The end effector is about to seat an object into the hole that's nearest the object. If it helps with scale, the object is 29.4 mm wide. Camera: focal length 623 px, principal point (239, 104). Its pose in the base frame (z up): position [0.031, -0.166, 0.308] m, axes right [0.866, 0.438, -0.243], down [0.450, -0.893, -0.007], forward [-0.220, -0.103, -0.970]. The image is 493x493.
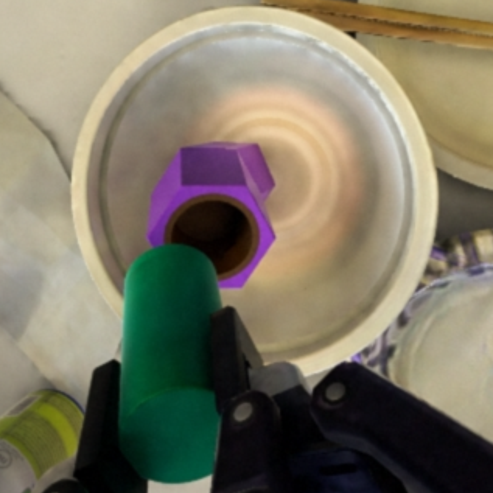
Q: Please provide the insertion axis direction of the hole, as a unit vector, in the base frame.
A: [-0.40, 0.07, -0.91]
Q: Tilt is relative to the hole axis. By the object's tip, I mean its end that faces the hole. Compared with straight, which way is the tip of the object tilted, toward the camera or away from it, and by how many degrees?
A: Toward the camera, 6.4°
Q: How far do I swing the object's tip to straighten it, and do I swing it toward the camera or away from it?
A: 6.4°, away from the camera
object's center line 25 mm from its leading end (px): (175, 336)
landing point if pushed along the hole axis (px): (172, 240)
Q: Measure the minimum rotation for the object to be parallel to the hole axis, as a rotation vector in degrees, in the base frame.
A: [-4, -6, 1]
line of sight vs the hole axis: 25.9°
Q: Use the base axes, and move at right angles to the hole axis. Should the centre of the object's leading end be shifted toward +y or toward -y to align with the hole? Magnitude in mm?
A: 6.6 mm +y
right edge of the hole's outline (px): (252, 235)
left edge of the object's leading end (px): (124, 287)
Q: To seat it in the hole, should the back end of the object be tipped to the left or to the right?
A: left
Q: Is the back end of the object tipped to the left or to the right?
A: right
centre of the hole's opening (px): (212, 238)
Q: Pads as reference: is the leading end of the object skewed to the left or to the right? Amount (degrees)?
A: 0.3° left
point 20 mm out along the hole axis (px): (215, 264)
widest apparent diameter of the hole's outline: 82 px
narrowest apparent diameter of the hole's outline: 75 px
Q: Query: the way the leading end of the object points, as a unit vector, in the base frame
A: [-0.49, 0.14, -0.86]
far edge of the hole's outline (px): (213, 275)
